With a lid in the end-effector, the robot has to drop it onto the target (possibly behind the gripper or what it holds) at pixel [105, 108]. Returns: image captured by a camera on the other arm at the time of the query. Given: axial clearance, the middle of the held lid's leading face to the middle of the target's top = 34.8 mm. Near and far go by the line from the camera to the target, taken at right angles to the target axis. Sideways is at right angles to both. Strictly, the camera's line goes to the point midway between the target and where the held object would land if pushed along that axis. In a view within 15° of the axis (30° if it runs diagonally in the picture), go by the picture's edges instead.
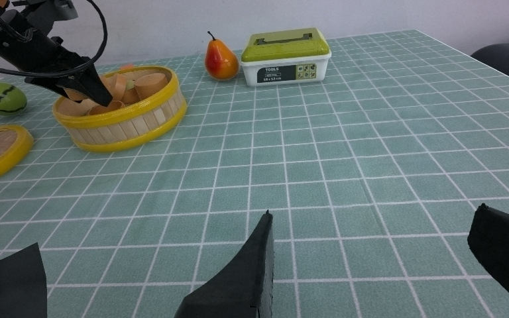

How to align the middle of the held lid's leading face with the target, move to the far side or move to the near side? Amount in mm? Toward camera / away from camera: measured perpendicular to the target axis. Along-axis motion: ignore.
Unclear from this view: somewhere between 13 mm to the near side and 6 mm to the far side. I'd look again from closer, or from another side.

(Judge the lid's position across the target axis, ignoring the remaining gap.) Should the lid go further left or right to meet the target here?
right

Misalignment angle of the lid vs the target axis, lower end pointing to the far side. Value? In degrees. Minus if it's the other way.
-1.0

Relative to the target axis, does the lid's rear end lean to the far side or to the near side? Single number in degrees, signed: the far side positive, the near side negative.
1.0

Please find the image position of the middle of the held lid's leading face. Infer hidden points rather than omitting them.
[90, 92]

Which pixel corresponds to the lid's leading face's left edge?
[69, 98]

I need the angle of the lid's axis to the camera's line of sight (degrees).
74.3°

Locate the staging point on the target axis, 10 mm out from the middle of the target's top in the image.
[102, 103]

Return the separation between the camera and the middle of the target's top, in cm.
50.2 cm

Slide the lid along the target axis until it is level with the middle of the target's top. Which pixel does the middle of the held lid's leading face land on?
[101, 110]
